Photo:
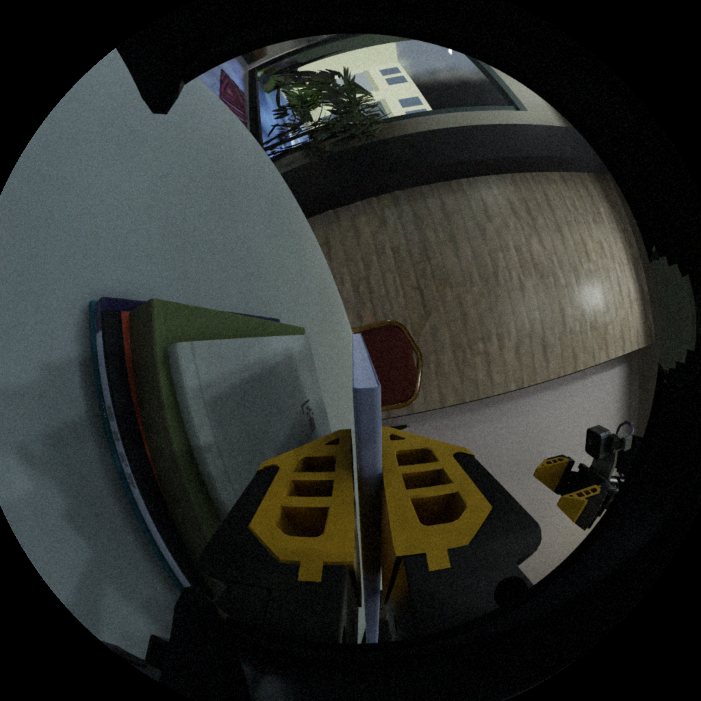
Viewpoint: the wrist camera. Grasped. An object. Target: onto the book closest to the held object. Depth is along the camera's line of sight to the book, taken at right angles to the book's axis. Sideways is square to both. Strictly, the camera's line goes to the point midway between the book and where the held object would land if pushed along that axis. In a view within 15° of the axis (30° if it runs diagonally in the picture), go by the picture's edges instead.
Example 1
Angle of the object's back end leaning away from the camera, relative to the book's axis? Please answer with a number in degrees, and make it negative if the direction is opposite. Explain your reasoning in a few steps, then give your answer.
If it were straight, the object would be seen about 74° from end-on
It's seen about 90° from end-on
Its back end leans 90 - 74 = 16° further from the camera, so its leading end points nearer to the camera
Answer: 16
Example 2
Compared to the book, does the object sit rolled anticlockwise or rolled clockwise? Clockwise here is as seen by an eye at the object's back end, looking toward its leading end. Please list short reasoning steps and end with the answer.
Across its leading end, its midline runs from (352, 345) to (364, 591)
Matched to the book, that would run from (352, 343) to (365, 600)
So it's rolled about 6° anticlockwise
Answer: anticlockwise
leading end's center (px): (361, 512)
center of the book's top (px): (305, 484)
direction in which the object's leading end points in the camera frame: [-1.00, 0.05, 0.02]
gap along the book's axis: 40.0 mm
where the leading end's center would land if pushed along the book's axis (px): (303, 513)
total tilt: 16 degrees
